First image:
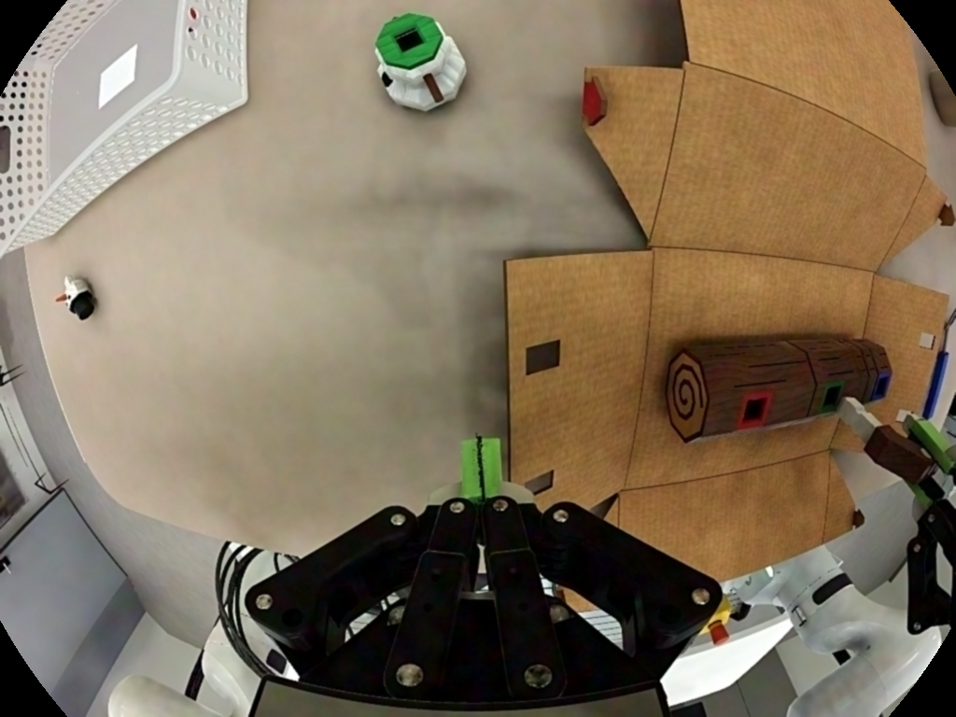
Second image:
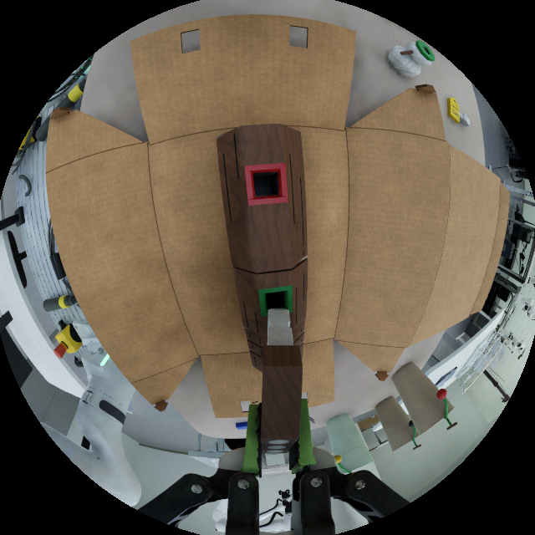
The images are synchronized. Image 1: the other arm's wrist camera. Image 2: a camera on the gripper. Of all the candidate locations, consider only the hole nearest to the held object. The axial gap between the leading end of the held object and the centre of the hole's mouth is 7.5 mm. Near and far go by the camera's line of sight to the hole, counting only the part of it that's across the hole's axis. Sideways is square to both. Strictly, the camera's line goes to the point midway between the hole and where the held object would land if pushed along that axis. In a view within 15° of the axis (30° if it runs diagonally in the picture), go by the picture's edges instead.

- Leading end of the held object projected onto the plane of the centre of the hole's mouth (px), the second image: (275, 307)
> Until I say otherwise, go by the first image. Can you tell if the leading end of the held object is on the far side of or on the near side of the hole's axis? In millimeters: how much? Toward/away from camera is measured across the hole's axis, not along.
4.0 mm to the far side
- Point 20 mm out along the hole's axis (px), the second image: (282, 321)
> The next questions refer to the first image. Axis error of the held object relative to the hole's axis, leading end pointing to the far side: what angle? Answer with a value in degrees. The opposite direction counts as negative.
-3
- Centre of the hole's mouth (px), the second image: (276, 301)
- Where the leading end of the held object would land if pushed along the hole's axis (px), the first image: (835, 397)
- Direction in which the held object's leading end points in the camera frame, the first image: [0.01, -0.48, 0.88]
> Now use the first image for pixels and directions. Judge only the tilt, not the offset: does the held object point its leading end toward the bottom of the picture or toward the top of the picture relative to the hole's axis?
Up
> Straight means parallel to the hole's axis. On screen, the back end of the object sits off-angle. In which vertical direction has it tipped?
Down
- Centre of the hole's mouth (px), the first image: (831, 397)
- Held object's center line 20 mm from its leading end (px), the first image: (862, 422)
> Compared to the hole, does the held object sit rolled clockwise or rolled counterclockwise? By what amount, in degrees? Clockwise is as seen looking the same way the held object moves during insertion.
6° clockwise
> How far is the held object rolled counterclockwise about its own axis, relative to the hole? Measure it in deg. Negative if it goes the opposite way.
-6
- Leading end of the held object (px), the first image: (842, 403)
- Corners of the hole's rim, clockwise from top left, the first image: (828, 388), (840, 386), (834, 406), (822, 409)
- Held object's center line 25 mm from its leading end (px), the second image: (279, 344)
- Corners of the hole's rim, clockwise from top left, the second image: (264, 293), (287, 290), (287, 309), (266, 312)
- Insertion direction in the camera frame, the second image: [-0.12, -0.39, 0.91]
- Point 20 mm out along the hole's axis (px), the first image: (852, 412)
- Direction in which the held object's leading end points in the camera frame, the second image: [0.01, -0.41, 0.91]
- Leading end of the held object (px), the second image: (277, 314)
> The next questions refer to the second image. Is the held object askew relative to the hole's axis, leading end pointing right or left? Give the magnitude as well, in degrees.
7° right
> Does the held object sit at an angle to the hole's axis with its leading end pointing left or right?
Right
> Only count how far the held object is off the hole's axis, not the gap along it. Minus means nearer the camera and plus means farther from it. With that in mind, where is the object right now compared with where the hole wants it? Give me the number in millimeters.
+4.0 mm
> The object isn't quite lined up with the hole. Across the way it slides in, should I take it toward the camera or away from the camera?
toward
